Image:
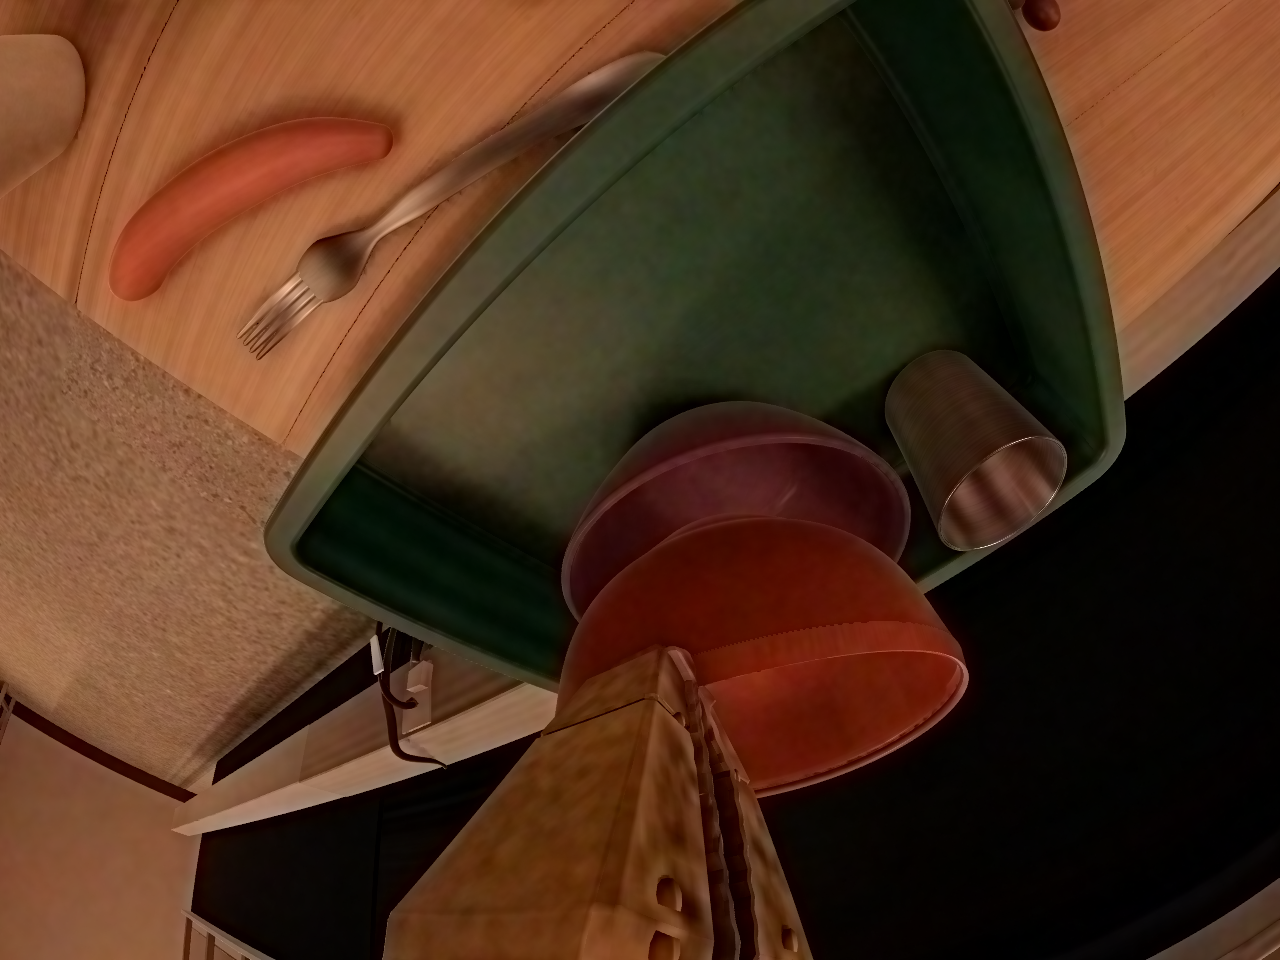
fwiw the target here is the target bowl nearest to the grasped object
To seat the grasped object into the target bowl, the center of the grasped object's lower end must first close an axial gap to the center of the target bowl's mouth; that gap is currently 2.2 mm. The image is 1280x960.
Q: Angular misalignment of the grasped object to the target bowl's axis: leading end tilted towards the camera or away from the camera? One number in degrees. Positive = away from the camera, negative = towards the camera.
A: -1
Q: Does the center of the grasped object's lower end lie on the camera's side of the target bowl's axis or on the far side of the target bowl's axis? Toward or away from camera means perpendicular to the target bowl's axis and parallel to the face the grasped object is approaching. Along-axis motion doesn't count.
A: Camera's side
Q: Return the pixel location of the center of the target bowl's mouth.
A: [744, 577]
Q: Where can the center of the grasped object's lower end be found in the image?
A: [724, 563]
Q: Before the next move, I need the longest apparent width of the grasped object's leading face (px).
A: 158 px
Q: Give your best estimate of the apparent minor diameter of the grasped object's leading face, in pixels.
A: 93 px
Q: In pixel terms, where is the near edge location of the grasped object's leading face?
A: [710, 512]
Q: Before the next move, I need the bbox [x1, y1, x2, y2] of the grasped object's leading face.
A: [646, 509, 800, 607]
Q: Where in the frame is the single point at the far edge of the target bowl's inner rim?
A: [761, 653]
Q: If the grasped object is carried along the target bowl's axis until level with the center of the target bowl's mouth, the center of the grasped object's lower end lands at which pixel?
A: [723, 559]
